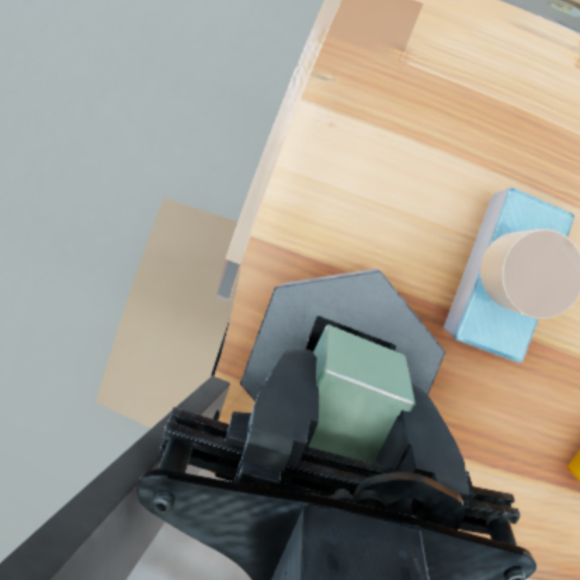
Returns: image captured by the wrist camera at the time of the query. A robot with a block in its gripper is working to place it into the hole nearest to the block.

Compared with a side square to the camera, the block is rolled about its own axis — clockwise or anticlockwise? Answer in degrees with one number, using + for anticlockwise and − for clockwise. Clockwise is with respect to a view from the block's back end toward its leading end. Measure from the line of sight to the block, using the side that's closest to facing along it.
-26
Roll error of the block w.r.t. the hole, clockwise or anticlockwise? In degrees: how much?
clockwise, 4 degrees
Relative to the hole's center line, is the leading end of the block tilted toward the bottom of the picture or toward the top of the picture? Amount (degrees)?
up, 21 degrees
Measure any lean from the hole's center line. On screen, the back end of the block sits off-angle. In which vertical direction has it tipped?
Down
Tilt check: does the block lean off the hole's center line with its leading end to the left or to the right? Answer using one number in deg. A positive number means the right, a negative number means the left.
-1
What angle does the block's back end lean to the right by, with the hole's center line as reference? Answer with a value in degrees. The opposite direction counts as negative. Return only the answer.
+1
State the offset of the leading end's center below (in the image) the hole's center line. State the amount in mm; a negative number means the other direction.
-0.4
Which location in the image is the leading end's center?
(348, 373)
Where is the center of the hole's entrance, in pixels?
(342, 369)
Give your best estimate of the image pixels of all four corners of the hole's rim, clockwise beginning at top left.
(317, 315), (396, 345), (366, 421), (288, 392)
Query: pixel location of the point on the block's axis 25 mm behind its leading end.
(350, 417)
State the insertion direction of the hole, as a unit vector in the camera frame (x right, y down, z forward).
[-0.04, -0.05, 1.00]
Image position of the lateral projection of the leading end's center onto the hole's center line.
(341, 374)
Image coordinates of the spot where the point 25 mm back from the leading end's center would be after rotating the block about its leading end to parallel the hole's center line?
(348, 390)
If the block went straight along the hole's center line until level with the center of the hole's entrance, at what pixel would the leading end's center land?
(348, 368)
